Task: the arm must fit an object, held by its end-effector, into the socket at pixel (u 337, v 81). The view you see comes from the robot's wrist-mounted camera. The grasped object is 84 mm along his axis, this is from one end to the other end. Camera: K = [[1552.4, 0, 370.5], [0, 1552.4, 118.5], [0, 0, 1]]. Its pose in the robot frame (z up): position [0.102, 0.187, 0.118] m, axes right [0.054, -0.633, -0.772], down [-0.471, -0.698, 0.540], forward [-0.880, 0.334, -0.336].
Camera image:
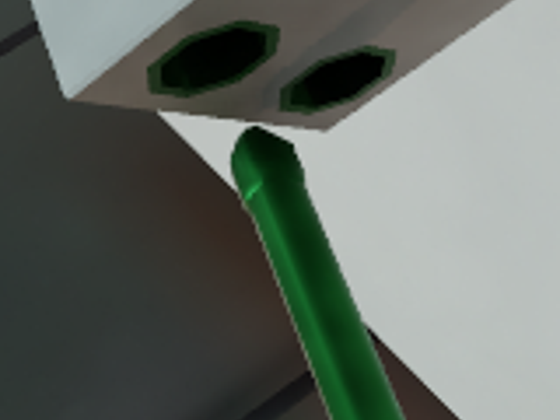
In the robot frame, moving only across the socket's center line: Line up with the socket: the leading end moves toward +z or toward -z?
-z
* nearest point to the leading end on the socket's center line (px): (344, 97)
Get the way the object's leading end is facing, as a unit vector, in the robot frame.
[-0.30, 0.89, -0.34]
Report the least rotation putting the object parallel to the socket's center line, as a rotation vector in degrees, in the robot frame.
[3, -7, -21]
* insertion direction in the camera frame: [-0.37, -0.86, 0.35]
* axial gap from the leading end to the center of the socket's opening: 2 mm
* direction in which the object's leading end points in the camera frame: [-0.32, -0.66, 0.68]
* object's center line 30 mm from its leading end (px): (352, 384)
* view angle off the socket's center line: 68°
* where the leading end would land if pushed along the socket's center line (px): (245, 117)
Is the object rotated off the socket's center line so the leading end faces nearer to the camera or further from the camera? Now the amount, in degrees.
further, 22°
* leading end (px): (251, 134)
